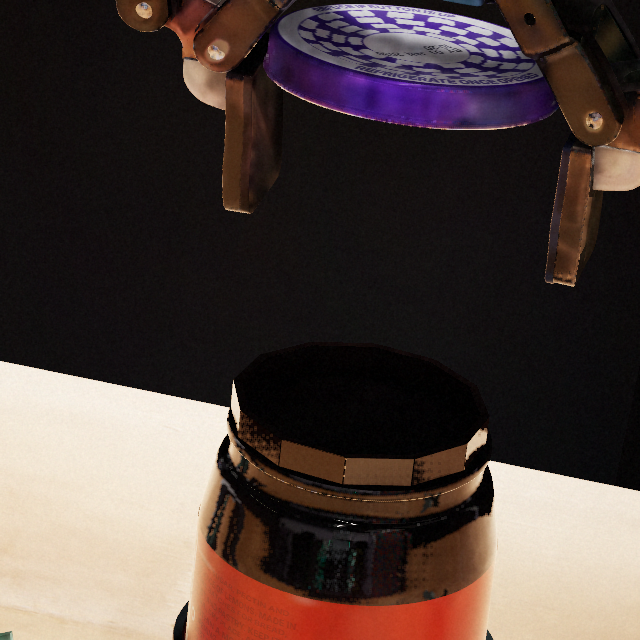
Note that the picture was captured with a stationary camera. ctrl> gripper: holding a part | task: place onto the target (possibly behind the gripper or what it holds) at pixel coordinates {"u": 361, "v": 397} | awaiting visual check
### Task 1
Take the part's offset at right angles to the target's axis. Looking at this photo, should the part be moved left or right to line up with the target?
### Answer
It should be moved left.

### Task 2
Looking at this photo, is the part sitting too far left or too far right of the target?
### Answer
It's sitting too far right.

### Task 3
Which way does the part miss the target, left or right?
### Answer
right

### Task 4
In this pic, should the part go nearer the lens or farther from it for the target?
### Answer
Nearer

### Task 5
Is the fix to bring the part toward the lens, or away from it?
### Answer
Toward the lens, 11.4 mm.

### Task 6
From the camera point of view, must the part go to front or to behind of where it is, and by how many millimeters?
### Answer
To front, 11.4 mm

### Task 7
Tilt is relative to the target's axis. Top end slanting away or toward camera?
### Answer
away

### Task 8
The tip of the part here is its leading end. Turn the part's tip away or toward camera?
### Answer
away

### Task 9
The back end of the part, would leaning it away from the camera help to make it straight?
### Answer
No
